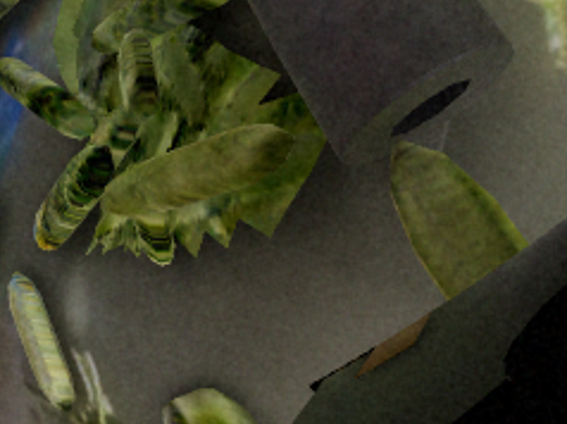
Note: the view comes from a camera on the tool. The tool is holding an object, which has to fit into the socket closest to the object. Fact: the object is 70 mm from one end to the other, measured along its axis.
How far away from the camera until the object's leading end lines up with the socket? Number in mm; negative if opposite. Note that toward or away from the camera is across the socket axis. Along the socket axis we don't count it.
4.7
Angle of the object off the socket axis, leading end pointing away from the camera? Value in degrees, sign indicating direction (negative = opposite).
-1
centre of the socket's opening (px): (430, 108)
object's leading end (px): (396, 144)
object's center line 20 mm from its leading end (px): (479, 262)
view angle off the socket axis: 77 degrees
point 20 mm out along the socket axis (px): (507, 220)
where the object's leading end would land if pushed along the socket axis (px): (386, 128)
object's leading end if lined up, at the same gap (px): (440, 123)
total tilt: 2 degrees
